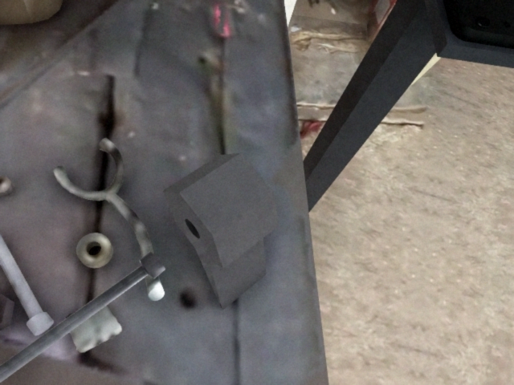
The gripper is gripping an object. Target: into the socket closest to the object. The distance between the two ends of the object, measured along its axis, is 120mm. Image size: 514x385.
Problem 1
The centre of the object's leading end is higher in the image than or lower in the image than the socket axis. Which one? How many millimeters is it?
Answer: lower, 2.0 mm
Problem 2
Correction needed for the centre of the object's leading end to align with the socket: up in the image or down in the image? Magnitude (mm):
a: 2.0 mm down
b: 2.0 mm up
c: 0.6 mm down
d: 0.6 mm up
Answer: b
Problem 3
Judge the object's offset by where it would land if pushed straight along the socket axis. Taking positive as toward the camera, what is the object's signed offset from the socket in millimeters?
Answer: +7.3 mm
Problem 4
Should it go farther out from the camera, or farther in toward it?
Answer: Farther out from the camera, 7.3 mm.
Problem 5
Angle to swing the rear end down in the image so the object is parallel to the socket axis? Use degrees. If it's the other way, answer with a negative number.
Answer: -1
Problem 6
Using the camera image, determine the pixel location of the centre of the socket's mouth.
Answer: (192,228)
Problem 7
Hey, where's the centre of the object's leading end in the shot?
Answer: (158,259)
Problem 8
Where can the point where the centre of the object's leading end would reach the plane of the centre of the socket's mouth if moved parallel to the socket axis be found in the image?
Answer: (200,230)
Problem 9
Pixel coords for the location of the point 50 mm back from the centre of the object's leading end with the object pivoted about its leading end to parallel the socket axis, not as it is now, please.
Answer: (1,370)
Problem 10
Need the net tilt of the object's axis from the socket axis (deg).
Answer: 4 degrees
